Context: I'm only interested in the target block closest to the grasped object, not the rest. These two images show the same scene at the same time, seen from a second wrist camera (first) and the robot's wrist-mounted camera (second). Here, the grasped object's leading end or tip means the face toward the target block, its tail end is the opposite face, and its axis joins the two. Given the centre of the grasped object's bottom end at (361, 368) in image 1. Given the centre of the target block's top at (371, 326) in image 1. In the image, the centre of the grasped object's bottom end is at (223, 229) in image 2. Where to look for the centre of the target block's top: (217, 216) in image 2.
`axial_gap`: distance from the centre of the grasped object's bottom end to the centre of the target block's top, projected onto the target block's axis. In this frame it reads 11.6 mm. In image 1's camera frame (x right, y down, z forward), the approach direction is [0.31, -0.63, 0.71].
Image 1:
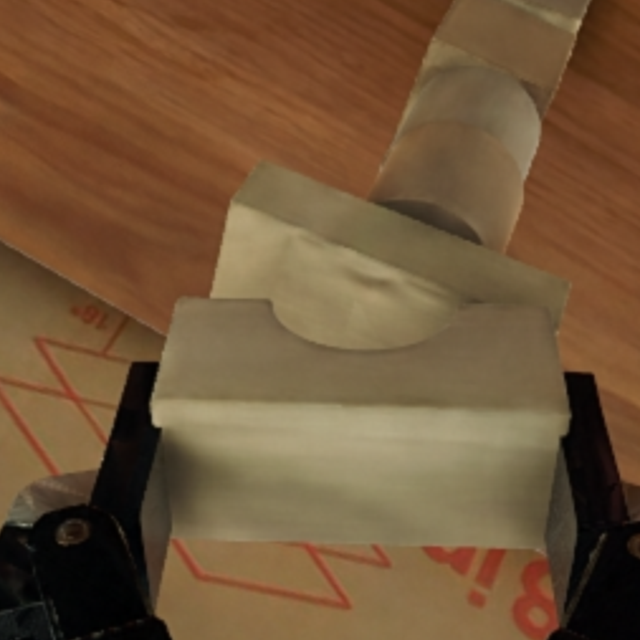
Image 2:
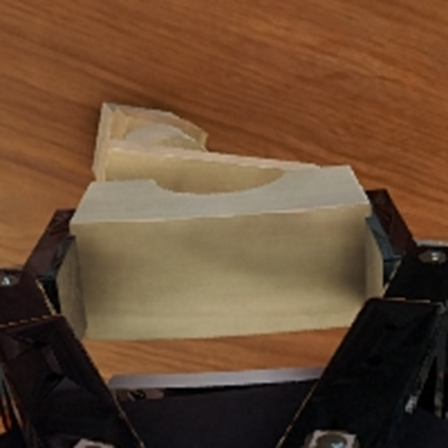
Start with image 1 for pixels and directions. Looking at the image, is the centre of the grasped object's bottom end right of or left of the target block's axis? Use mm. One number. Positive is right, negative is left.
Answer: 1.6

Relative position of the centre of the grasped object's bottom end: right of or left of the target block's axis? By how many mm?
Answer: 1.6 mm right

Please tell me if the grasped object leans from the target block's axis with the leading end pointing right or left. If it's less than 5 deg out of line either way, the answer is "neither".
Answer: left

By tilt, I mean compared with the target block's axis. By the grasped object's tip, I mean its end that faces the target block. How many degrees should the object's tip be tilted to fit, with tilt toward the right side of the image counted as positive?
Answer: 14°

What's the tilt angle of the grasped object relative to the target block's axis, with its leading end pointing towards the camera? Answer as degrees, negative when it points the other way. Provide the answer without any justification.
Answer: -9

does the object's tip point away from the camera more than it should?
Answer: yes

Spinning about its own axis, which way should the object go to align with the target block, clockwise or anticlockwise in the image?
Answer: It should go clockwise.

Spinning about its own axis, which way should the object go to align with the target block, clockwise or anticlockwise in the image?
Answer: It should go clockwise.
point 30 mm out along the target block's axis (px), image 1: (318, 437)
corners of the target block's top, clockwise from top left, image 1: (228, 198), (561, 331), (503, 444), (202, 321)
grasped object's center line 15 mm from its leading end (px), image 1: (359, 424)
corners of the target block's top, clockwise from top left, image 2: (108, 145), (336, 172), (317, 276), (90, 258)
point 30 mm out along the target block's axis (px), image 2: (254, 251)
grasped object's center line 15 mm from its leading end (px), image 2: (223, 254)
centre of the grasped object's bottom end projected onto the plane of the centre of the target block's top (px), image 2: (211, 217)
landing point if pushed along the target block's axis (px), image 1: (380, 328)
